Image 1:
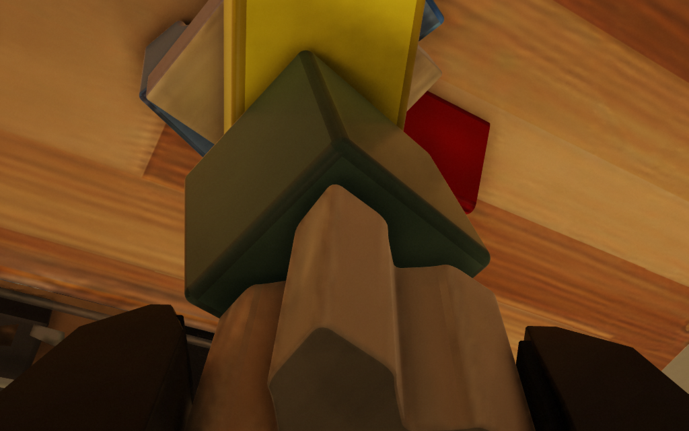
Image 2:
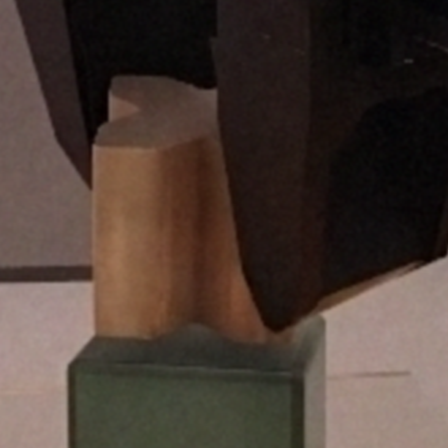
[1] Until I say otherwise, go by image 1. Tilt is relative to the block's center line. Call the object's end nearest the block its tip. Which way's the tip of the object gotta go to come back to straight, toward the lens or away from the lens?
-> Toward

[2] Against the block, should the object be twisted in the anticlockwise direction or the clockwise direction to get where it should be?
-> clockwise

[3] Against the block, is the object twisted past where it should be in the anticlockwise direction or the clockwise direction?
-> anticlockwise

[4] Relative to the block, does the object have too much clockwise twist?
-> No.

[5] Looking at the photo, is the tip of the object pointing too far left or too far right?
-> It's pointing too far right.

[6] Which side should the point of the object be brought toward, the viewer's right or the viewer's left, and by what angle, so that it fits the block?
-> The viewer's left, 11°
